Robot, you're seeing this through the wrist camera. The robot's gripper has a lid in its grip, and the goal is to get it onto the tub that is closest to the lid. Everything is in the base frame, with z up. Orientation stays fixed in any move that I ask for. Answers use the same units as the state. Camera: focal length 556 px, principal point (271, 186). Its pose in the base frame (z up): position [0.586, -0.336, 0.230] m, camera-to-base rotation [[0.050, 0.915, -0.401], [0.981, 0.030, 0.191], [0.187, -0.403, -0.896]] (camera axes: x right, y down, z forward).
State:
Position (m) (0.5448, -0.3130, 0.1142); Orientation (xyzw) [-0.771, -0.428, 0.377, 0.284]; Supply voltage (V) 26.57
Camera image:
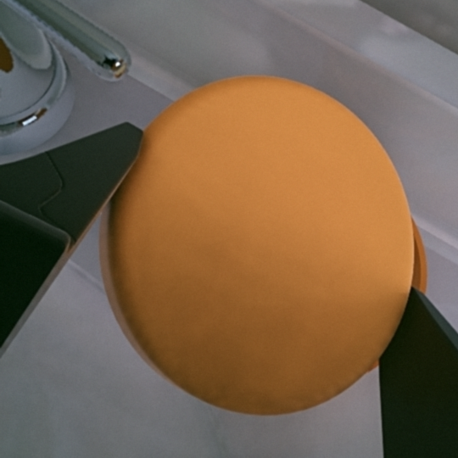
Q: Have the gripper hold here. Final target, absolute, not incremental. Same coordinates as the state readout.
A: (0.5448, -0.3130, 0.1142)
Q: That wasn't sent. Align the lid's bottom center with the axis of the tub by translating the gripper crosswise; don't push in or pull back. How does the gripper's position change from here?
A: (-0.0060, 0.0232, 0.0000)
